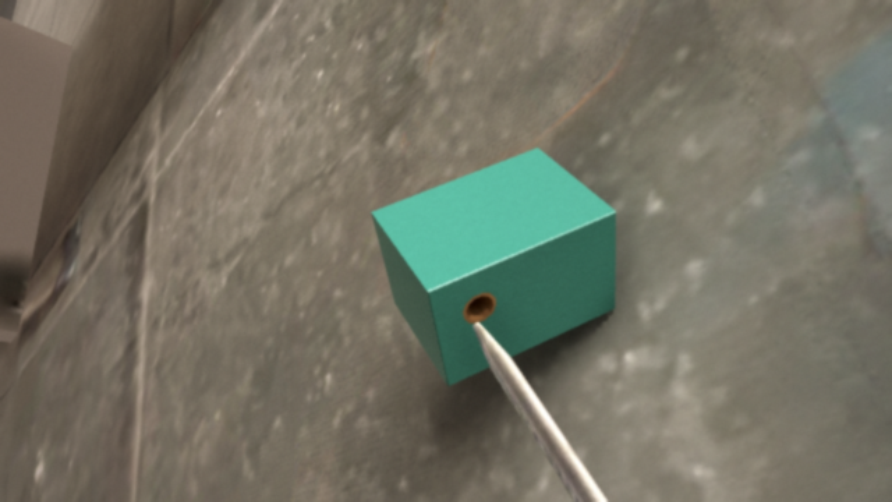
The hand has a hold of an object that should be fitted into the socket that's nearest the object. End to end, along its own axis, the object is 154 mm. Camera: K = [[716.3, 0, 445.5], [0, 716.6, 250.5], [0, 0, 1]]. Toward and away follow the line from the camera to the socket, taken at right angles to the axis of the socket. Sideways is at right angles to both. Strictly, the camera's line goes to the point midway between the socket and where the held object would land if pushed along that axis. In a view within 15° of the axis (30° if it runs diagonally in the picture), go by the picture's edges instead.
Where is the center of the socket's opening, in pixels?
(479,308)
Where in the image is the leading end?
(476,325)
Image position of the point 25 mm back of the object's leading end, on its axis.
(523,397)
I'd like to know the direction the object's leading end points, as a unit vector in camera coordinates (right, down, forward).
[-0.36, -0.52, 0.78]
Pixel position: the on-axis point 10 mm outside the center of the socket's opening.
(499,333)
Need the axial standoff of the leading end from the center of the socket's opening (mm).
7
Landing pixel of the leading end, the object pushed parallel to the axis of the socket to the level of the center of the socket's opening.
(463,308)
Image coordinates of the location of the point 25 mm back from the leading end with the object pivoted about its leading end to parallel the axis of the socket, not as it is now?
(530,396)
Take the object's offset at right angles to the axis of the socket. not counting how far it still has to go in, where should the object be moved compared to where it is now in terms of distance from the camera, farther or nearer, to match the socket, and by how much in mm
farther, 4 mm
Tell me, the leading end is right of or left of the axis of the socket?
Left
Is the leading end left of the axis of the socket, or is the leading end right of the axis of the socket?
Left
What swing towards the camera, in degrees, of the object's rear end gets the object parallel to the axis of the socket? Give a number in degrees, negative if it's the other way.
-3
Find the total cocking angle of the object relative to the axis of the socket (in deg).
4
